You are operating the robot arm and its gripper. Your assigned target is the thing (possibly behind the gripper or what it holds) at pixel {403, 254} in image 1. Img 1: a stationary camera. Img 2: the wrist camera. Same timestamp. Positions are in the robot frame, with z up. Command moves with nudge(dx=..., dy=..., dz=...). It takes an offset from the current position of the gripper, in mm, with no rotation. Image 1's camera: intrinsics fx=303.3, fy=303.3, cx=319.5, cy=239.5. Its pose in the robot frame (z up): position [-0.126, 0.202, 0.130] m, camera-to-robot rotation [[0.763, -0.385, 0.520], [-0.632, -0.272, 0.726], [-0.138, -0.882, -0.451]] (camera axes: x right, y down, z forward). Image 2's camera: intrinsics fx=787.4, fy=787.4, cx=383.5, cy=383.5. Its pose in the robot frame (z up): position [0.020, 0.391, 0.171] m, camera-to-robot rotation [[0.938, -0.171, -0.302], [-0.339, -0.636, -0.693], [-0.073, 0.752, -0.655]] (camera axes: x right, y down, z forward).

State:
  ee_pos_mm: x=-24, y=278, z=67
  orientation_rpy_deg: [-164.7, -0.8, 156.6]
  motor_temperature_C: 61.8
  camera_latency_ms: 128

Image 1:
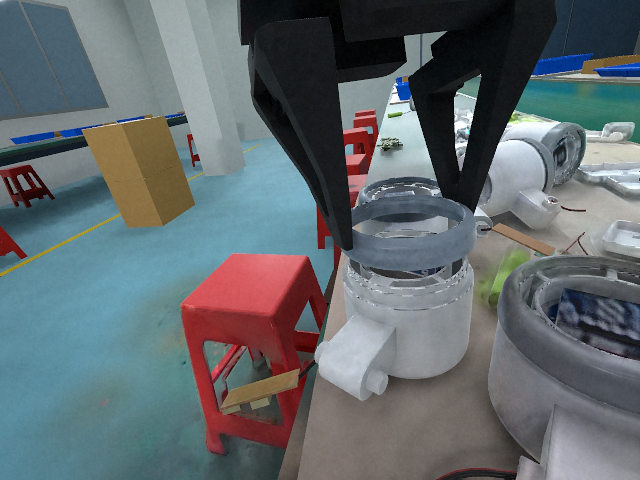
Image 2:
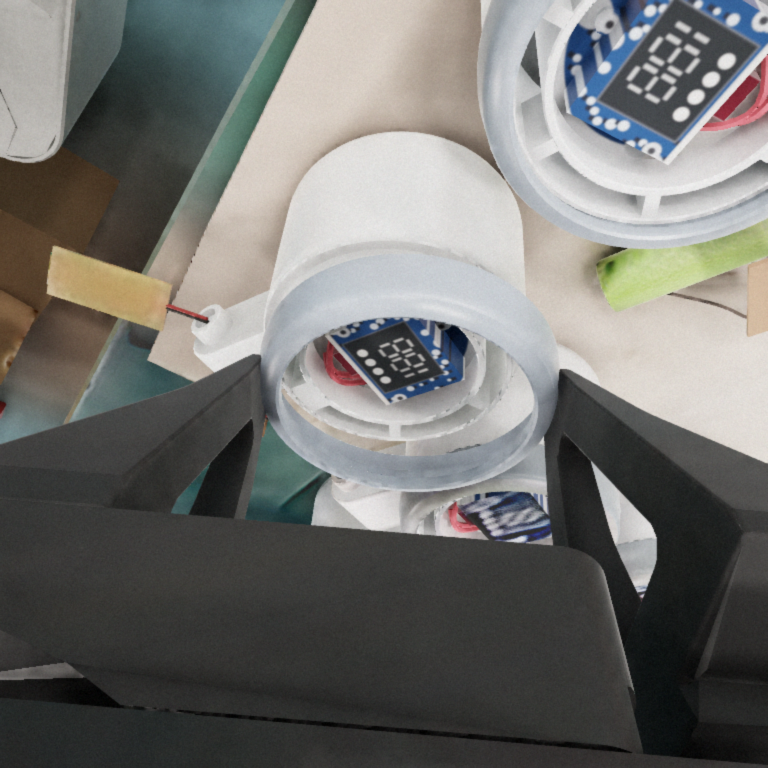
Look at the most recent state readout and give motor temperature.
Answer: 61.8 C
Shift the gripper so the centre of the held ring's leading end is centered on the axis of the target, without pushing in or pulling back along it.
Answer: nudge(dx=-6, dy=-4, dz=0)
